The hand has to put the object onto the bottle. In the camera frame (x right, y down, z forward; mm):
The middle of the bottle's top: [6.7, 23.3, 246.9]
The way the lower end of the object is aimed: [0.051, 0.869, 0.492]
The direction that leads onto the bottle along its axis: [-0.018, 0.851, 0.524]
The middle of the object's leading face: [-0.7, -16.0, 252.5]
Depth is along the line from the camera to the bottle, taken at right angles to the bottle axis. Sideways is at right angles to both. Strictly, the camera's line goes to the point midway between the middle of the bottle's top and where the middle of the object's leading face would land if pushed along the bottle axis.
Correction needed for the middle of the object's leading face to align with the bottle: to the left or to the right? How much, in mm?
Right, 9 mm

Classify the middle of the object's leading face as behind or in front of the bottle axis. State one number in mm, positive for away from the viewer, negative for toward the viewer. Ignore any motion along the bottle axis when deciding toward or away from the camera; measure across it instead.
25

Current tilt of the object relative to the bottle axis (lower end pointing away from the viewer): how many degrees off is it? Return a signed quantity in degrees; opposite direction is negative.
-2

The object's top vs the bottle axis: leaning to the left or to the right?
Left
